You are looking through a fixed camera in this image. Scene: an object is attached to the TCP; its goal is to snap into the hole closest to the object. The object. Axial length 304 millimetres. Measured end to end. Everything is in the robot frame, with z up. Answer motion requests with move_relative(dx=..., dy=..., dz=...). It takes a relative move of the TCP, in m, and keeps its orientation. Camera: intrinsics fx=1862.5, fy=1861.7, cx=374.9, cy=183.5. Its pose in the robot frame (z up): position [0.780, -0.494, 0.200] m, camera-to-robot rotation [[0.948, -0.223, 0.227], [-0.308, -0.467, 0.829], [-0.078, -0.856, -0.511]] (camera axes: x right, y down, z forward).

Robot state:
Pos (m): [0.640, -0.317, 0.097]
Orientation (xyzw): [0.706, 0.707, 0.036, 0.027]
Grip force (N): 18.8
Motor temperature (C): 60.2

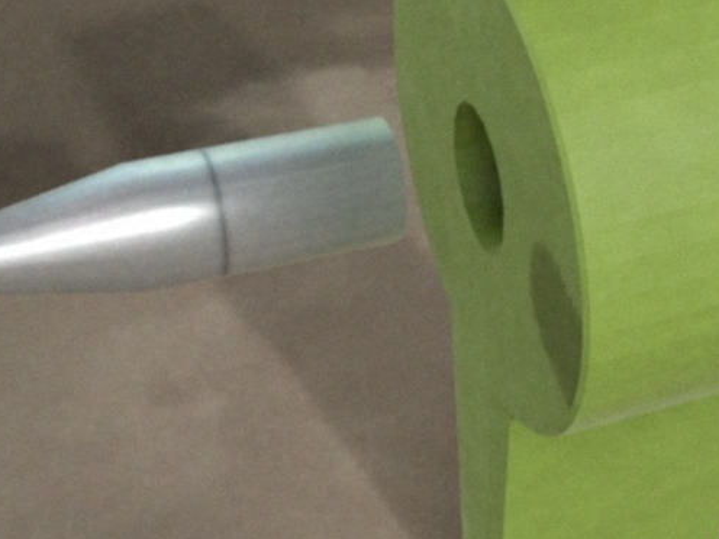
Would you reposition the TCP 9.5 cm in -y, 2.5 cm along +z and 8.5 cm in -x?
move_relative(dx=-0.085, dy=-0.095, dz=0.025)
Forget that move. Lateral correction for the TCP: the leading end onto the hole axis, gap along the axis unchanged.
move_relative(dx=0.000, dy=0.004, dz=-0.006)
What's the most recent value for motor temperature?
60.2 C
